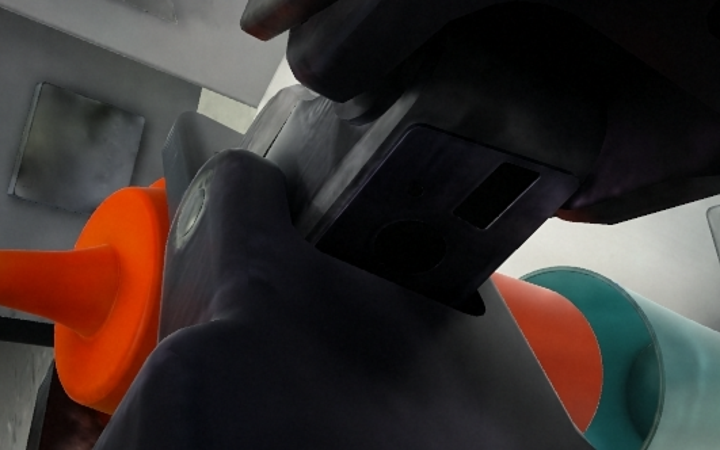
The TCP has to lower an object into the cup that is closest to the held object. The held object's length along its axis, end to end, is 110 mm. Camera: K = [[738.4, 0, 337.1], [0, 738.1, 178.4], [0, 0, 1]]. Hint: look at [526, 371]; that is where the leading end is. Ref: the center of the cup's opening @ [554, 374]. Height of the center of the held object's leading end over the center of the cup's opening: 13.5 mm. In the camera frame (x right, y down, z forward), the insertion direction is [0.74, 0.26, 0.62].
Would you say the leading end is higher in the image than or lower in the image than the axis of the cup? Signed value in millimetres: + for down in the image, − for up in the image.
0.3
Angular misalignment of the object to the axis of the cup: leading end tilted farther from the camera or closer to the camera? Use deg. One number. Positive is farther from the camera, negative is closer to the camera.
0
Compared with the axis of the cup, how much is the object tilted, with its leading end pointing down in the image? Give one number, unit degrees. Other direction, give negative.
1
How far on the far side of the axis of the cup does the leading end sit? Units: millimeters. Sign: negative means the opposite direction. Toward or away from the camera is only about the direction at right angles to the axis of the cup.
-2.0
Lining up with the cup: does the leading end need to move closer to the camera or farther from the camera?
farther
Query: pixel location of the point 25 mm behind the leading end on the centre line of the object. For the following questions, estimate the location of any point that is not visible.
[445, 355]
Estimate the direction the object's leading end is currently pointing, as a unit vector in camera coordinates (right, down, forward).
[0.74, 0.27, 0.62]
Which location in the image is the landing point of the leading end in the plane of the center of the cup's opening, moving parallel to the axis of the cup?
[562, 377]
